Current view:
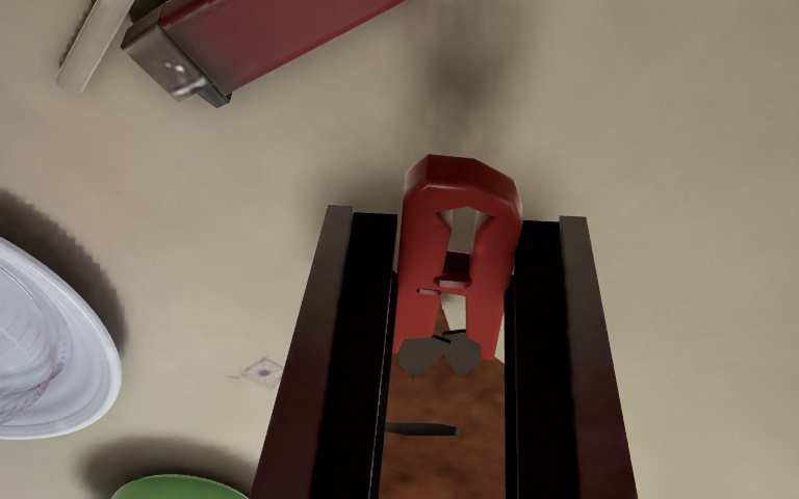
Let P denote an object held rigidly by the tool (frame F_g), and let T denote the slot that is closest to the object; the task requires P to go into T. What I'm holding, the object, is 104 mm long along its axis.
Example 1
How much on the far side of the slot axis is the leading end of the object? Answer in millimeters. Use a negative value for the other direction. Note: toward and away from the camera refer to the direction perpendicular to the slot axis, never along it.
+5.4
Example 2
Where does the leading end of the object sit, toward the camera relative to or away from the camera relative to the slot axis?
Away
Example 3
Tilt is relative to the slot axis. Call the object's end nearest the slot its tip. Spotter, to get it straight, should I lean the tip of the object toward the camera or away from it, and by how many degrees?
Toward the camera, 19°
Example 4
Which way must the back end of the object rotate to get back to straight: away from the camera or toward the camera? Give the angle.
Away from the camera, 19°
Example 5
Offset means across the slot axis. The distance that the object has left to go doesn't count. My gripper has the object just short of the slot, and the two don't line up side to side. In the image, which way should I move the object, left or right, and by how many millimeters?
Left, 1.9 mm
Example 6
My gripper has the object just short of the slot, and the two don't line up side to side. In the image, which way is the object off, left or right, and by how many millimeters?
Right, 1.9 mm
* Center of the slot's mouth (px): [420, 429]
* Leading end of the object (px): [435, 377]
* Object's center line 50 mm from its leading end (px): [447, 311]
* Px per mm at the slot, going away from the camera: 3.2
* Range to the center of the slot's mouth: 22.1 cm
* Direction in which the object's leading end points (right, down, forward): [-0.01, 0.42, 0.91]
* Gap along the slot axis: 17.6 mm
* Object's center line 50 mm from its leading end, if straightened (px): [458, 245]
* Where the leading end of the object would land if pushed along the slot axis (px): [429, 413]
